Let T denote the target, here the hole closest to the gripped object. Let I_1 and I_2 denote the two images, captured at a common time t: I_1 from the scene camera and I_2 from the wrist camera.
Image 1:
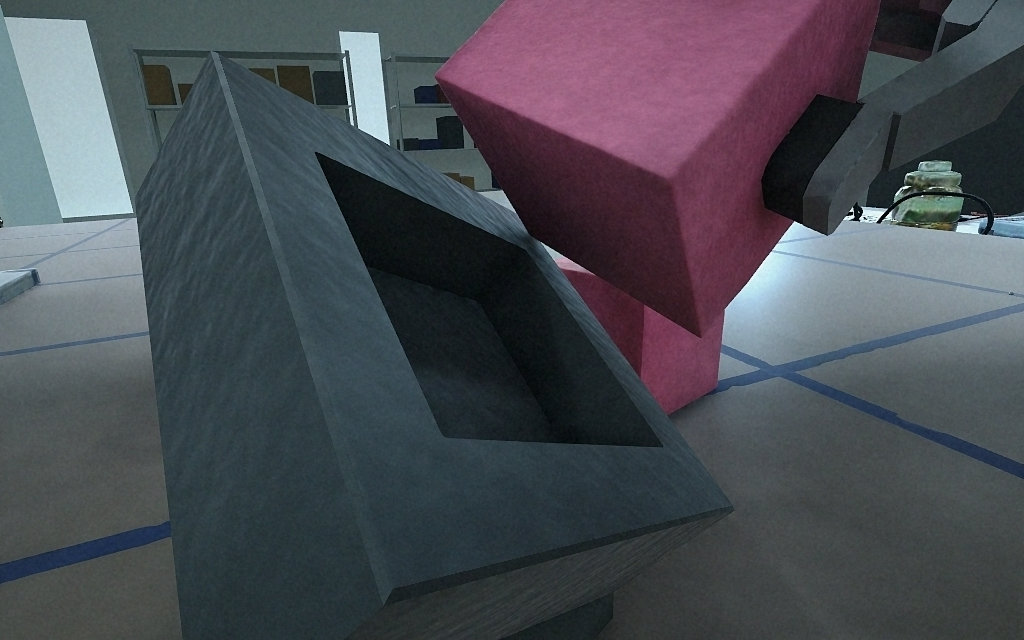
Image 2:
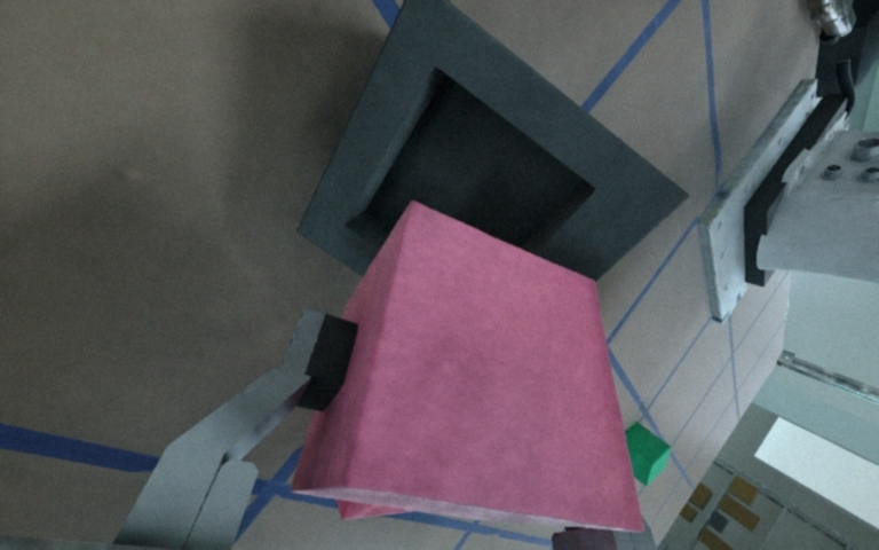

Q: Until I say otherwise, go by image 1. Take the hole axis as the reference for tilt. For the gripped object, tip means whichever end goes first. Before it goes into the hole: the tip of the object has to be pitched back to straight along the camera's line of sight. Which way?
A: Away from the lens
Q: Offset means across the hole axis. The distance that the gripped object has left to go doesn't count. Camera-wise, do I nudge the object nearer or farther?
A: nearer
